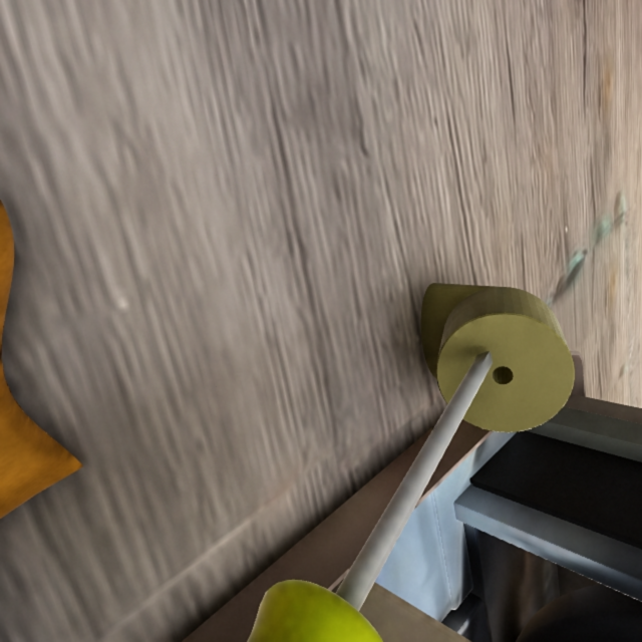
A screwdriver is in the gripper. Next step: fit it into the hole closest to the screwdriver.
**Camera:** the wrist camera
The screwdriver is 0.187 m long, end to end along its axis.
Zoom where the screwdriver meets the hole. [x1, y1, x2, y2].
[410, 270, 550, 410]
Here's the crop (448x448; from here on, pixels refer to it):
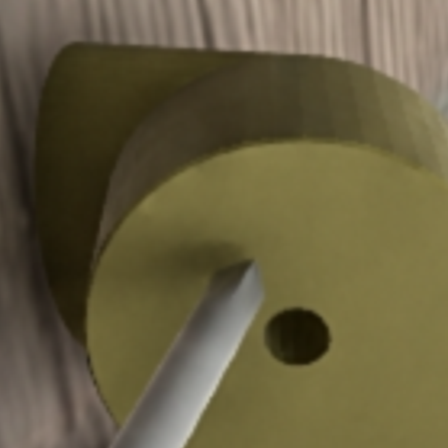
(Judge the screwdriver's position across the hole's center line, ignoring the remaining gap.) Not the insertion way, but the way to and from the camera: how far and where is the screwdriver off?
8.3 mm too close to the camera
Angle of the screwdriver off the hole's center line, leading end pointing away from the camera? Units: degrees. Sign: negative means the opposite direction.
-7.2
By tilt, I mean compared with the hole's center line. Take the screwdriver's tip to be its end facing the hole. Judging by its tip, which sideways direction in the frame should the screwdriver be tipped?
Left
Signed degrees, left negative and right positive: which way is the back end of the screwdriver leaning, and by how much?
-15.3°
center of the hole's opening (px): (297, 337)
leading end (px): (251, 263)
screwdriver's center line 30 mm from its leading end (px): (155, 434)
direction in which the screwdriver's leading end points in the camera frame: [0.51, -0.43, 0.74]
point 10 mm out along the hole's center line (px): (300, 381)
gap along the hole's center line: 1.2 mm
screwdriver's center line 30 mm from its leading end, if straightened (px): (253, 403)
